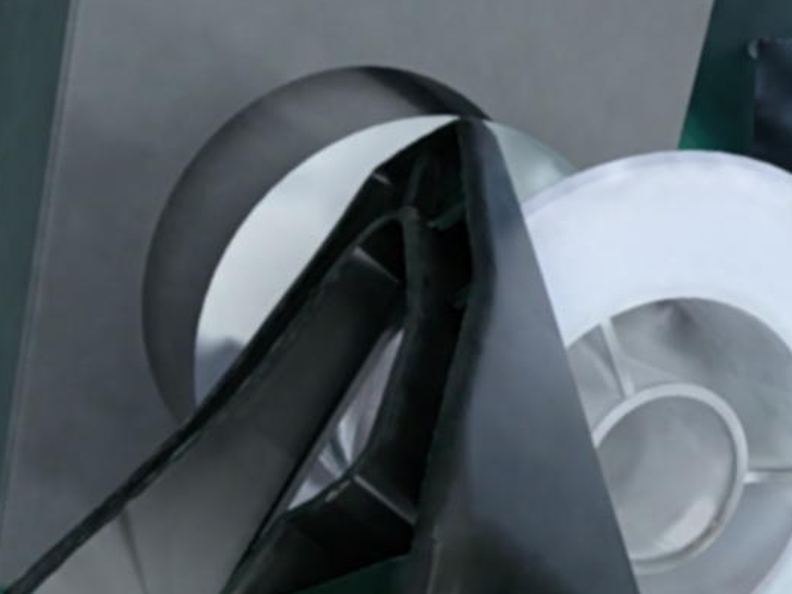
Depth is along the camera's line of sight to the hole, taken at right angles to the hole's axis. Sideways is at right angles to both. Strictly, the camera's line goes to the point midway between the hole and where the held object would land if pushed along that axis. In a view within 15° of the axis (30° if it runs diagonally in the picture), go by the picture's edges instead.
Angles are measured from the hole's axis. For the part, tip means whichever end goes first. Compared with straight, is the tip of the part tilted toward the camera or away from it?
The tip is tilted 7° away from the camera.
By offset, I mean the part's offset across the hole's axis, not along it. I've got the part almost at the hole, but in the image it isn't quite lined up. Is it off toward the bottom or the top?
bottom
